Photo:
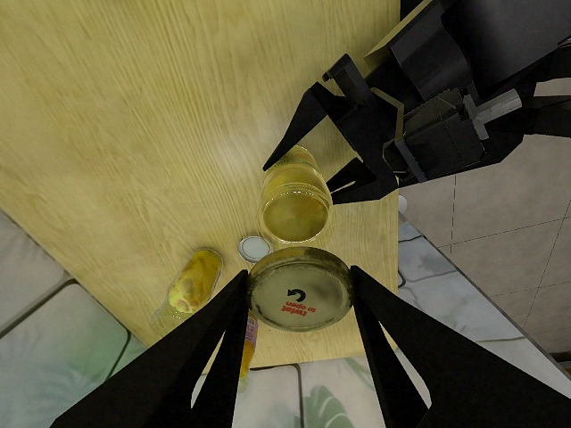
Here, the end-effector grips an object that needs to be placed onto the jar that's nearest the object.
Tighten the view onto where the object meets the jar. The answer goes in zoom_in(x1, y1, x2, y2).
zoom_in(190, 150, 430, 390)
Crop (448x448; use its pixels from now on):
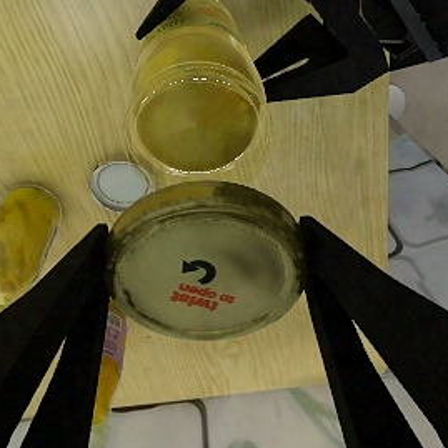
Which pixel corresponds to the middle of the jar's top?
(197, 145)
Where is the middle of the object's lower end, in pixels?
(204, 257)
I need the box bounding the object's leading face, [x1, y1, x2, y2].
[105, 178, 303, 319]
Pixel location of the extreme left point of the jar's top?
(123, 149)
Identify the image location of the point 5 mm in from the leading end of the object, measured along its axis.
(205, 272)
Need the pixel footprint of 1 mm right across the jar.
3.0
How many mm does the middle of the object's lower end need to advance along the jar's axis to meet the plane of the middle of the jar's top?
32 mm
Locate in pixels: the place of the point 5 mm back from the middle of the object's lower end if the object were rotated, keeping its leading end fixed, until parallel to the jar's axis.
(205, 272)
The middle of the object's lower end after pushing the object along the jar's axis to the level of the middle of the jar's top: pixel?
(200, 187)
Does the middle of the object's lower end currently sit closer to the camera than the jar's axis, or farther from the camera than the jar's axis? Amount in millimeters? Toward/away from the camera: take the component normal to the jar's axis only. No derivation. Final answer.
Farther, 18 mm
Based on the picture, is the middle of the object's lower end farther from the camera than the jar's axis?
Yes
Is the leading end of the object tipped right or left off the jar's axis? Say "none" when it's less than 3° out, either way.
none
